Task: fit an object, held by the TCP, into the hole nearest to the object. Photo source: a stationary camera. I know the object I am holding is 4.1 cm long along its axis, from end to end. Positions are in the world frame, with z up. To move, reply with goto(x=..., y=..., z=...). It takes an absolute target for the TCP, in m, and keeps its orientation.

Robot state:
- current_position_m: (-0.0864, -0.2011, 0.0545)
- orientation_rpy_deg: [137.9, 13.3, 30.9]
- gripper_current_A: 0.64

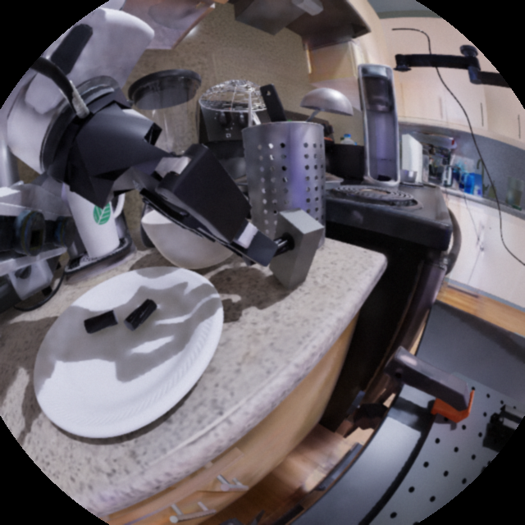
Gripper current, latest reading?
0.64 A
